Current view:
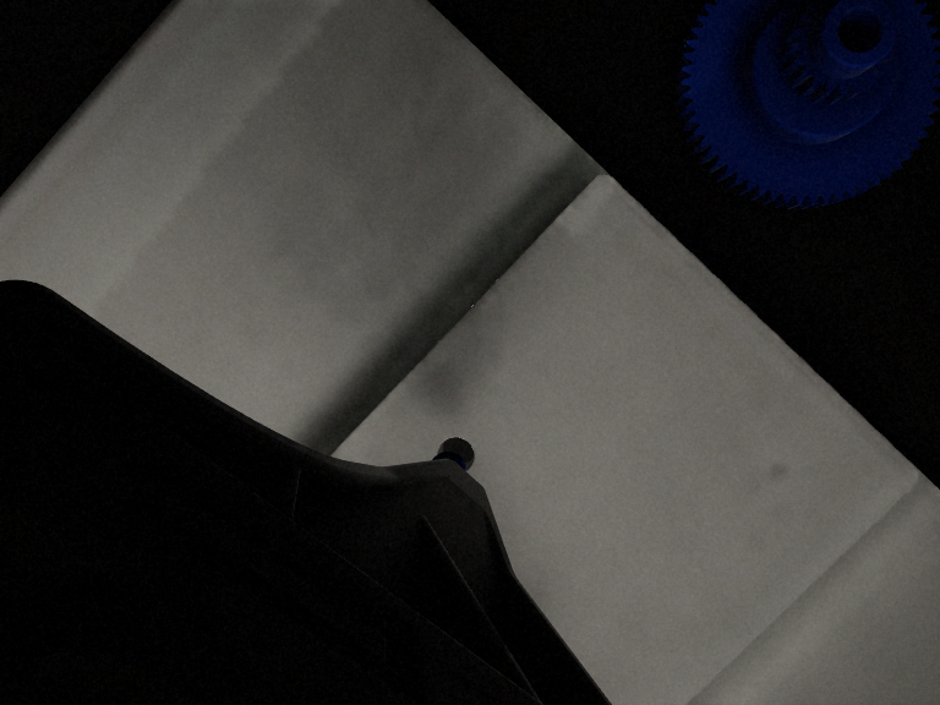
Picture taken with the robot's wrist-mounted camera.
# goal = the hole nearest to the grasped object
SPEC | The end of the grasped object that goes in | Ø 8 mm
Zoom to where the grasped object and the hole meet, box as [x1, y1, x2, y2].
[380, 380, 510, 510]
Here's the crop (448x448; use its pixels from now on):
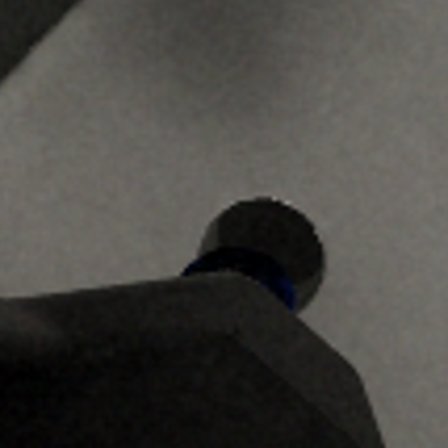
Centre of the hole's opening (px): [261, 260]
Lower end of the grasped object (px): [235, 297]
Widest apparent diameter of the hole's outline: 126 px
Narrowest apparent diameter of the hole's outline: 121 px
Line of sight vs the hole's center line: 11 deg
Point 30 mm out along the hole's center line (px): [218, 344]
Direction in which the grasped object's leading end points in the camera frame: [0.06, -0.36, 0.93]

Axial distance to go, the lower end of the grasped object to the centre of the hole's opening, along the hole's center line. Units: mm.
Unclear when looking along the axis: about 8 to 31 mm. A look from the side would help.
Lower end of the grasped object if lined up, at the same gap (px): [240, 301]
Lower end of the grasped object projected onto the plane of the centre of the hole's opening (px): [256, 256]
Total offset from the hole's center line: 0.4 mm
